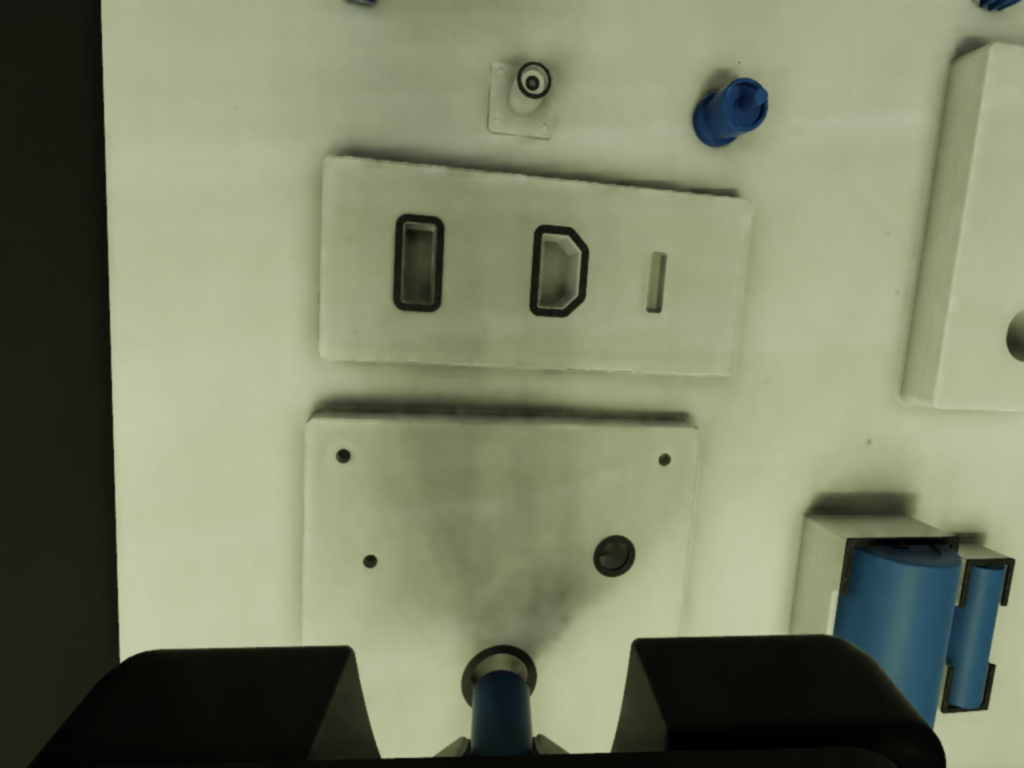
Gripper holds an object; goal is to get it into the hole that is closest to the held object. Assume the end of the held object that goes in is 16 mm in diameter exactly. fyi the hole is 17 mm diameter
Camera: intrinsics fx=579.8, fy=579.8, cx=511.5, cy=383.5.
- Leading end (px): (501, 693)
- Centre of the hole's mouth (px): (499, 680)
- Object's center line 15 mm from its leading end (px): (501, 735)
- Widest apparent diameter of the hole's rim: 60 px
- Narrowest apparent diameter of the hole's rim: 52 px
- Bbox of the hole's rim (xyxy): [470, 653, 527, 707]
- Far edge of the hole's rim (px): (505, 706)
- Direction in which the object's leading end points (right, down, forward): [-0.02, -0.20, 0.98]
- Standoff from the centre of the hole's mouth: 5.0 mm
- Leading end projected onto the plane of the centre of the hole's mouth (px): (498, 682)
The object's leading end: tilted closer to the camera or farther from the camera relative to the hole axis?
Closer
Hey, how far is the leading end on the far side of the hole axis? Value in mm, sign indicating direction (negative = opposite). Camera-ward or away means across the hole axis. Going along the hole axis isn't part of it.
0.3
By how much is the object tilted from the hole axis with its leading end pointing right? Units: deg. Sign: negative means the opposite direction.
9.7
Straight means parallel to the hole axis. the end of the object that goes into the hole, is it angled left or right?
right
